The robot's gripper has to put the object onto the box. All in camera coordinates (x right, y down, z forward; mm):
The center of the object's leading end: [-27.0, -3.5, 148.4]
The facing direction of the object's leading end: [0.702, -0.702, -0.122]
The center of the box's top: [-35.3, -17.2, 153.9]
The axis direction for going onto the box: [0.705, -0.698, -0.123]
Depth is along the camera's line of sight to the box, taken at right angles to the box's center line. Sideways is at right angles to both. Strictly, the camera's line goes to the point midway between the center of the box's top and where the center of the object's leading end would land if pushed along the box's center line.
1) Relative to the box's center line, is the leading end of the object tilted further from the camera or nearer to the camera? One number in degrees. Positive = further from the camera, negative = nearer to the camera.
0
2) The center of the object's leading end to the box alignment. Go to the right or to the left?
Left
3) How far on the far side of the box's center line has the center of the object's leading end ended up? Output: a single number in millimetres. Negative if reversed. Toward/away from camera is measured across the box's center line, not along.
-8.8
